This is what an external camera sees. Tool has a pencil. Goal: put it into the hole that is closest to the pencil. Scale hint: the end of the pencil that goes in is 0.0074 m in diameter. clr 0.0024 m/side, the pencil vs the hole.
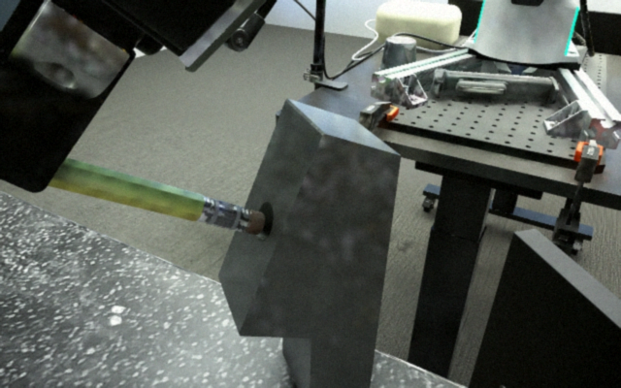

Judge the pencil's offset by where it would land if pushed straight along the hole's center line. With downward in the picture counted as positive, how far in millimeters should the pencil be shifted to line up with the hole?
-0.8 mm
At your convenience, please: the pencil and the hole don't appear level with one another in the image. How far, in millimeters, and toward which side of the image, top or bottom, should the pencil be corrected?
Toward the top, 0.8 mm
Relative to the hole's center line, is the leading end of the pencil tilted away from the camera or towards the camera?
Away
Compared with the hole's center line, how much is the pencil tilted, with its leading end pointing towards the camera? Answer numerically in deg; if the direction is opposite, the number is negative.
-2.6
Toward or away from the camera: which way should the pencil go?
Away from the camera
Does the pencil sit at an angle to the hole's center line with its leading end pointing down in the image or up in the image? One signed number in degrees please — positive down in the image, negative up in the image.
+4.7
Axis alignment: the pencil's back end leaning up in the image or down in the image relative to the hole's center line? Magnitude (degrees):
Up, 4.7°
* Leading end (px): [259, 224]
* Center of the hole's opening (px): [264, 221]
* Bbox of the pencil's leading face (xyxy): [254, 212, 265, 235]
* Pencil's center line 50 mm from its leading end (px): [81, 177]
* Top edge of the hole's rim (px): [267, 201]
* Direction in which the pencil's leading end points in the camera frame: [0.81, 0.26, 0.53]
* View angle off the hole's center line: 65.1°
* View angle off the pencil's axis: 63.0°
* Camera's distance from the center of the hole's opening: 14.6 cm
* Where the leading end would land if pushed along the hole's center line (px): [265, 225]
